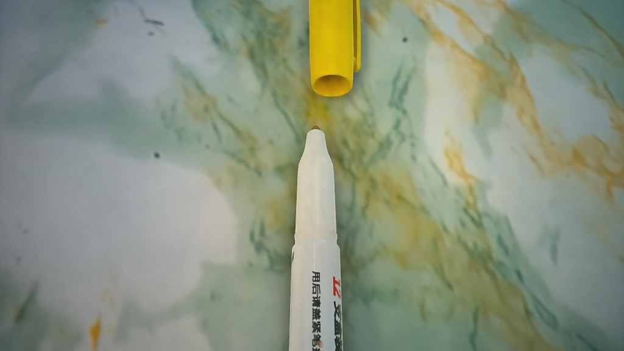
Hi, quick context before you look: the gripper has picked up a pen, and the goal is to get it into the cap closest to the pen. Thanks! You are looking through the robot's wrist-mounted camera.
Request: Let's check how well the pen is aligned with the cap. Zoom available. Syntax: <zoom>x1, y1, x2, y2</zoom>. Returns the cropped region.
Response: <zoom>230, 10, 460, 240</zoom>
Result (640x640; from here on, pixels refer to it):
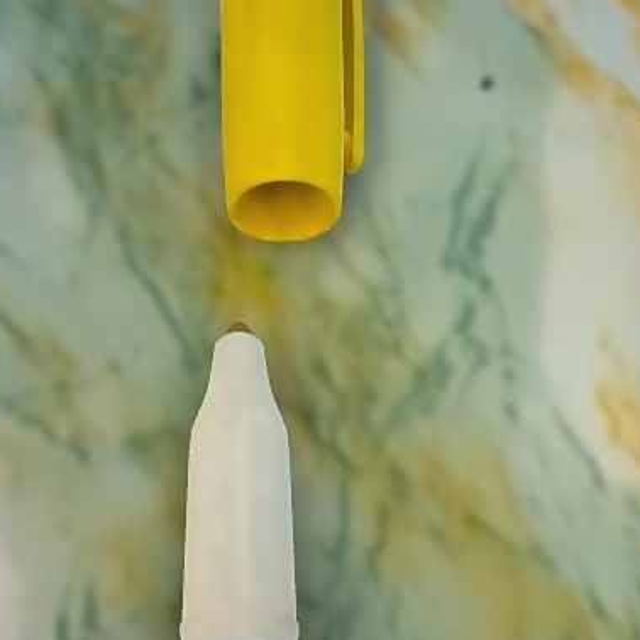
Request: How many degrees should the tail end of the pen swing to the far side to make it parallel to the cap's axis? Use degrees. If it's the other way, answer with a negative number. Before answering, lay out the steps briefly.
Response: If it were straight, the pen would be seen about 59° from end-on
It's seen about 52° from end-on
Its tail end leans 59 - 52 = 7° to the near side, so its leading end points to the far side
Answer: 7
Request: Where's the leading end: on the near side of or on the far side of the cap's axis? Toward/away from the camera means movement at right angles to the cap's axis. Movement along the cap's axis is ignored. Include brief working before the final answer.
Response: Leading end at x=238, y=323, cap at x=284, y=211
Gap along the axis ≈ 14.2 mm
Pushed straight in, it lands at x=238, y=188
Its miss has a component of 24.0 px to the near side
Scale that way ≈ 6.46 px/mm
Offset = 24.0 / 6.46 = 3.7 mm
Answer: near side
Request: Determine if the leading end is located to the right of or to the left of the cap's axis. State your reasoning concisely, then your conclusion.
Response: Leading end at x=238, y=323, cap at x=284, y=211
Gap along the axis ≈ 14.2 mm
Pushed straight in, it lands at x=238, y=188
Its miss has a component of 45.3 px left
Scale that way ≈ 10.94 px/mm
Offset = 45.3 / 10.94 = 4.1 mm
Answer: left
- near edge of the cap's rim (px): x=284, y=181
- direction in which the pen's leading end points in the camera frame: [0.00, -0.83, 0.55]
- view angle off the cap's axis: 55 deg
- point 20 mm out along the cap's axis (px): x=287, y=402
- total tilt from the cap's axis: 7 deg
